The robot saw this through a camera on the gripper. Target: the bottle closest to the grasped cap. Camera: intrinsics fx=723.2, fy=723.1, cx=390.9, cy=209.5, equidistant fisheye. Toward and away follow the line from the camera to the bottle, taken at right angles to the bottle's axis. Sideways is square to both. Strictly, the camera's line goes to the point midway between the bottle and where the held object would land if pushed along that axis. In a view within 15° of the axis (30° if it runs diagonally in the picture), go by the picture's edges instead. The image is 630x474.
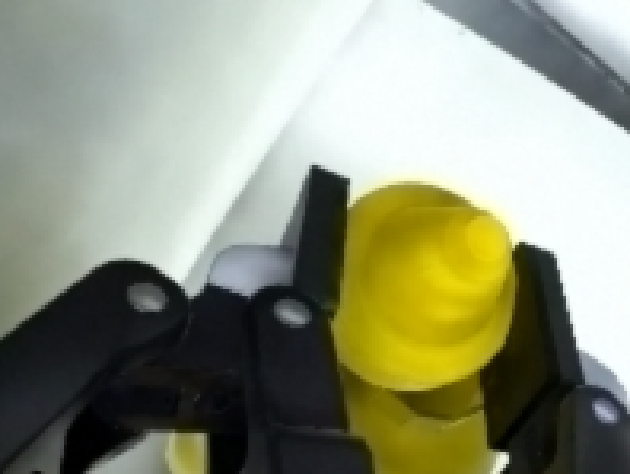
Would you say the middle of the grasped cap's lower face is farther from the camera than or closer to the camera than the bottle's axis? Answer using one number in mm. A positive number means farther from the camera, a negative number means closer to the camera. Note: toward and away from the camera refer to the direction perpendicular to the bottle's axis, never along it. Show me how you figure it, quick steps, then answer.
Leading end at (404, 293), bottle at (440, 347)
Gap along the axis ≈ 11.8 mm
Pushed straight on, it lands at (382, 316)
Its miss has a component of 22.8 px closer to the camera
Scale that way ≈ 4.02 px/mm
Offset = 22.8 / 4.02 = 5.7 mm
So: -5.7
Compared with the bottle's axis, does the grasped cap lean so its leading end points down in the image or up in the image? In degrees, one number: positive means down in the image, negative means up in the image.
-6
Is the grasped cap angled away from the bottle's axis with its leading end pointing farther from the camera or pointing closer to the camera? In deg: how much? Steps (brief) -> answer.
If it were straight, the grasped cap would be seen about 34° from end-on
It's seen about 26° from end-on
Its back end leans 34 - 26 = 8° closer to the camera, so its leading end points farther from the camera
So: farther, 8°
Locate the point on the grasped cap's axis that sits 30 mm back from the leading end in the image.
(472, 247)
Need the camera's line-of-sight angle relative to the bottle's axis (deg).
34°
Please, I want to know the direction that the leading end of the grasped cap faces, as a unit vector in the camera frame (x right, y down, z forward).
[-0.34, 0.34, 0.88]
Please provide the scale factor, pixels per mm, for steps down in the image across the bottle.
4.7
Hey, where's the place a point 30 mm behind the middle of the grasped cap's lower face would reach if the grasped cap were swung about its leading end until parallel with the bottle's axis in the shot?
(479, 219)
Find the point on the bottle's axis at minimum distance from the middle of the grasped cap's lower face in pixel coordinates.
(466, 327)
